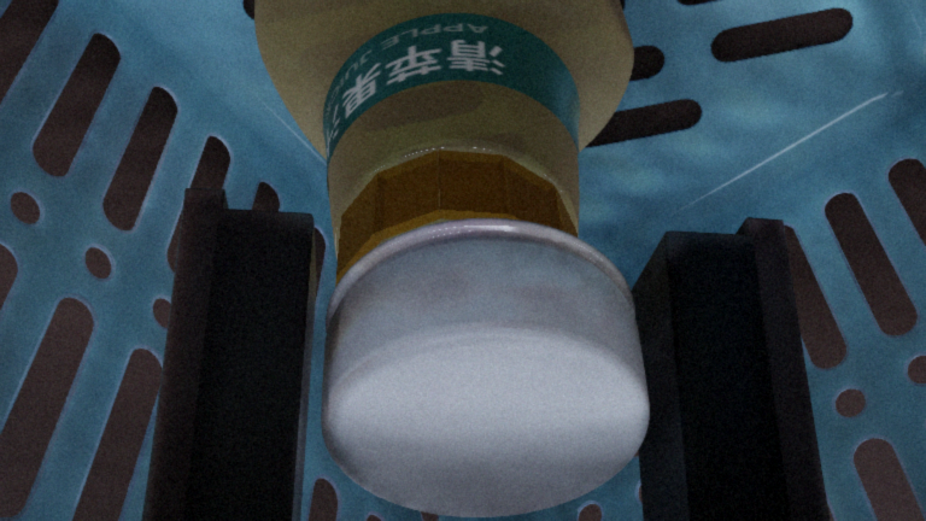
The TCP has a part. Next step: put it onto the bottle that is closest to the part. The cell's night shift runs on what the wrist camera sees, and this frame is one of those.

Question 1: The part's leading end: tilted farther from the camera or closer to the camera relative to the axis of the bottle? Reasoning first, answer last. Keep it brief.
Leading end at (480, 325)
10 mm back along its center line: (483, 389)
If it were straight, that would be at (484, 383)
The difference has a component of 5.8 px farther from the camera
At about 5.67 px/mm, that's 5.8 / 5.67 = 1.0 mm
Its back end leans asin(1.0 / 10) = 6° that way, so its leading end points closer to the camera
So: closer
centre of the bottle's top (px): (459, 309)
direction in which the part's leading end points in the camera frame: [-0.03, -0.72, 0.69]
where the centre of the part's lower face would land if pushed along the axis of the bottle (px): (479, 308)
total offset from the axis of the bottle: 2.6 mm
